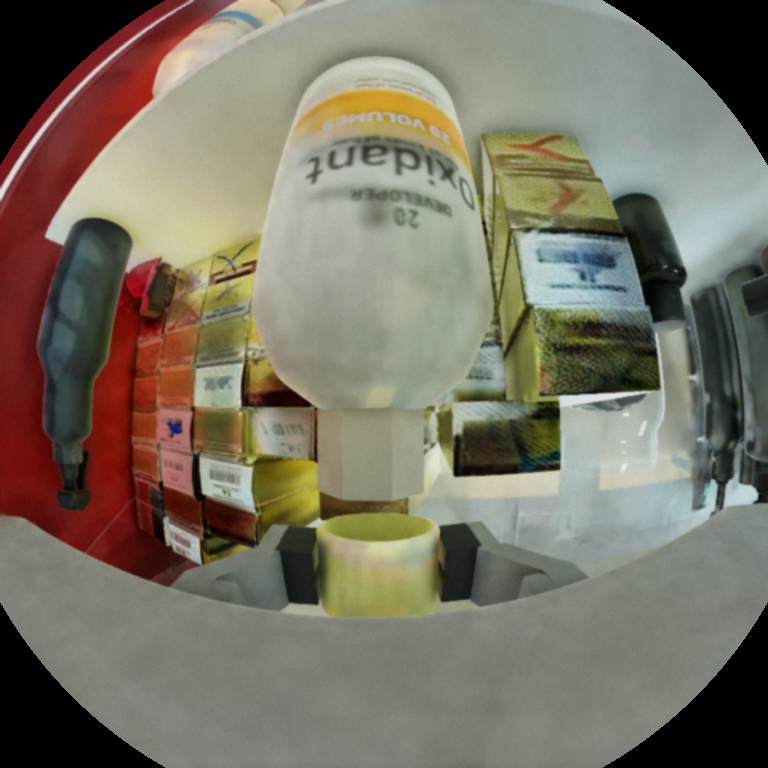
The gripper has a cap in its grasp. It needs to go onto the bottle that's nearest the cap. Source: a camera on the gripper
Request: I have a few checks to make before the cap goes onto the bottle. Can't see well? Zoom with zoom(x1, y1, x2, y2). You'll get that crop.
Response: zoom(290, 440, 510, 660)
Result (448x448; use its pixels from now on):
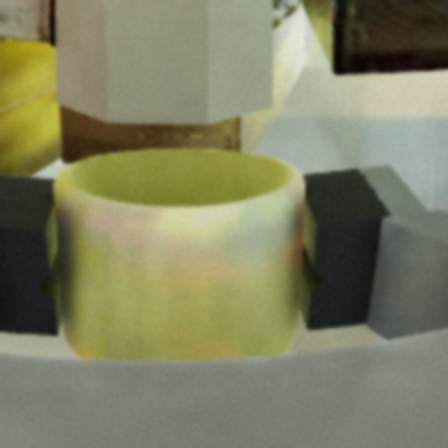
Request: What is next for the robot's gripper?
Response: Tilt the cap's tail end 5° away from the camera, pivoting on its leading end. Shift the cap 2 mm left and 2 mm toward the camera. Then push it straight on.
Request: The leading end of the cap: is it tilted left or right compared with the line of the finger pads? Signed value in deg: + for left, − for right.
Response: 0
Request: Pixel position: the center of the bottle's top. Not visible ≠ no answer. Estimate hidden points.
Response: (166, 98)
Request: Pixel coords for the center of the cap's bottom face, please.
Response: (179, 173)
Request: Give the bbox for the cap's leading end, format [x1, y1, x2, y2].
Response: [54, 146, 305, 212]
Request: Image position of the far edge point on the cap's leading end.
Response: (178, 146)
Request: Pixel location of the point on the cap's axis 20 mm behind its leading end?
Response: (180, 301)
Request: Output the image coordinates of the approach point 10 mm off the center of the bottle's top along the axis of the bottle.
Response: (167, 169)
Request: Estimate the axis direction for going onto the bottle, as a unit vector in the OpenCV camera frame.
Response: [0.00, -0.99, 0.12]
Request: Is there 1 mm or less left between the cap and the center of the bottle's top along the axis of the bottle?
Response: no
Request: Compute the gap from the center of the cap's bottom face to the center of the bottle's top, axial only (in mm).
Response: 11 mm
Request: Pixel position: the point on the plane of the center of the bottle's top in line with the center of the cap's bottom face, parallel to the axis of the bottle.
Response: (178, 95)
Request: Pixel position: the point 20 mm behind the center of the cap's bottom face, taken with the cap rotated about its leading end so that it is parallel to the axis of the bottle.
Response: (180, 296)
